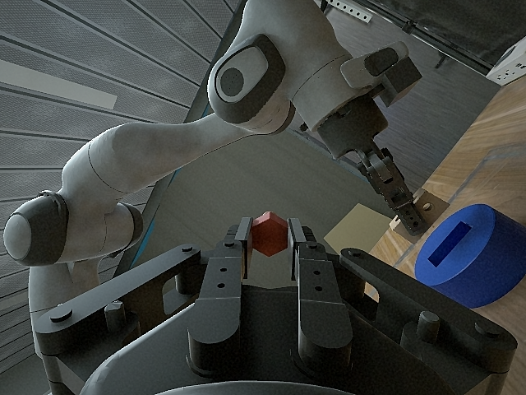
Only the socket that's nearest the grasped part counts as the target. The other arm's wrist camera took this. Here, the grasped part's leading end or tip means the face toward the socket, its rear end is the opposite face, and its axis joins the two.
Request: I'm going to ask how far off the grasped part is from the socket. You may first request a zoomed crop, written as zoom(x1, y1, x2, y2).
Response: zoom(360, 160, 510, 310)
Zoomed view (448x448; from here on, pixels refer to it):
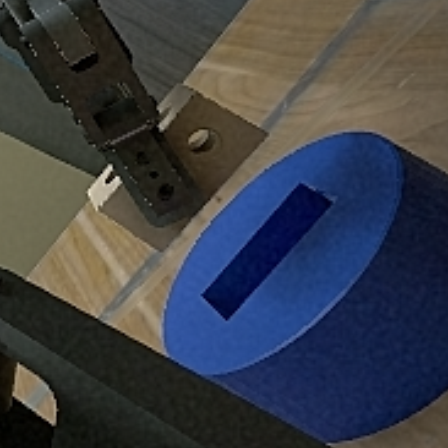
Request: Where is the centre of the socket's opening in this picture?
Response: [264, 250]
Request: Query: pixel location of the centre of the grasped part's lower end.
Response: [204, 186]
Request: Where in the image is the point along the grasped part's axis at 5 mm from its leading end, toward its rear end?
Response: [192, 179]
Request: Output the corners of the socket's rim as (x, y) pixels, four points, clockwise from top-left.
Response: [299, 182], [338, 197], [227, 321], [200, 295]
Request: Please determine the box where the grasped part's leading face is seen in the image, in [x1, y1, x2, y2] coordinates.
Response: [147, 120, 270, 253]
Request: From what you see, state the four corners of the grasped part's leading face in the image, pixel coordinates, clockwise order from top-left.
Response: [245, 120], [270, 134], [162, 253], [147, 231]
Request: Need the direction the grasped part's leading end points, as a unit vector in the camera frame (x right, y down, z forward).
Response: [0.81, 0.56, -0.20]
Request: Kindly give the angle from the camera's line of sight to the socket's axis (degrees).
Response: 66°
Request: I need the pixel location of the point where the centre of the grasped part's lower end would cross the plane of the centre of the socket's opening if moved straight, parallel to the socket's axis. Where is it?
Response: [290, 239]
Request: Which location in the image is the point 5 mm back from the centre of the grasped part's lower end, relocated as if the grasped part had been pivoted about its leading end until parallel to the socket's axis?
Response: [192, 179]
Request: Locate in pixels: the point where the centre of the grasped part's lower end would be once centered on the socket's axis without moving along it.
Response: [182, 199]
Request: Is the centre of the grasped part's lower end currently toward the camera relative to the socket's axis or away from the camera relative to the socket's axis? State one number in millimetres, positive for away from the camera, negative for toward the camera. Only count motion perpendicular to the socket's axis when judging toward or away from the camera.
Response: -9.9
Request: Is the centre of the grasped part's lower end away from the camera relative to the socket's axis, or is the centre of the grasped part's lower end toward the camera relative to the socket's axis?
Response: toward
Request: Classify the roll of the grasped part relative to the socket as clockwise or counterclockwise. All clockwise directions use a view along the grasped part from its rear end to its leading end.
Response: clockwise
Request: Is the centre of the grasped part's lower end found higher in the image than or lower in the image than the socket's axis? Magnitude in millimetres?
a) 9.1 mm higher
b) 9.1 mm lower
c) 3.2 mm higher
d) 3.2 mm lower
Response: a
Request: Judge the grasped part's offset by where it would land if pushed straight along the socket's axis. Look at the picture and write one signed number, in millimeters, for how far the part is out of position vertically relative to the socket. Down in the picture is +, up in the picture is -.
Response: -9.1 mm
